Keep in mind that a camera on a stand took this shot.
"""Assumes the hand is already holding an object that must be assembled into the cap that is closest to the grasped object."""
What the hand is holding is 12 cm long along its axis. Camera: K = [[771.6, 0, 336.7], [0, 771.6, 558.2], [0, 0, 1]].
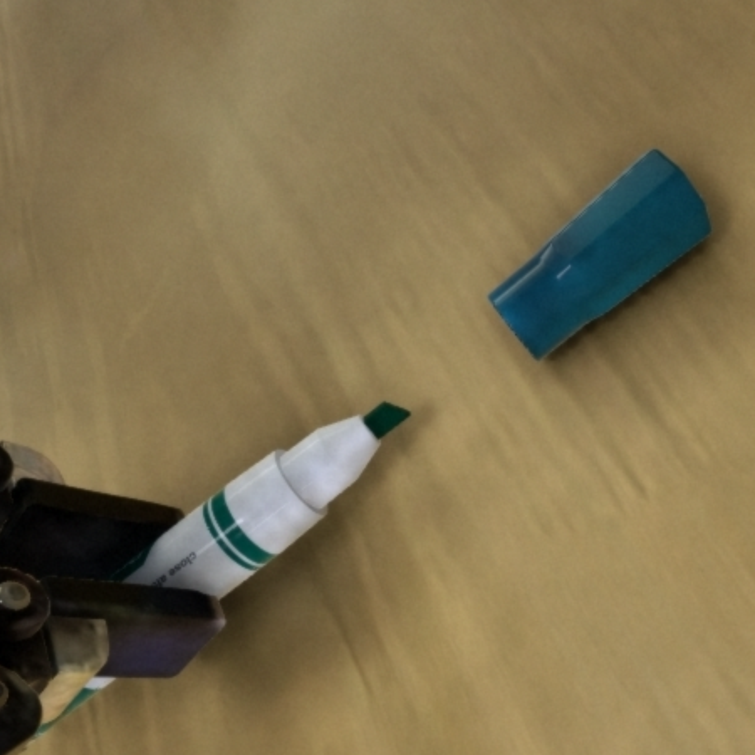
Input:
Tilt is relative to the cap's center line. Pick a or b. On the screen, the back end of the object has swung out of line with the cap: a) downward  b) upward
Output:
b
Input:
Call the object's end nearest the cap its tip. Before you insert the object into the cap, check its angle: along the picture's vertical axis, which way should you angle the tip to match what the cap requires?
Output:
Up
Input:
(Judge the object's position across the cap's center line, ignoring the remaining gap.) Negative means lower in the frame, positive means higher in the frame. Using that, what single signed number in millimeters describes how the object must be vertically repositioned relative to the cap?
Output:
-1 mm
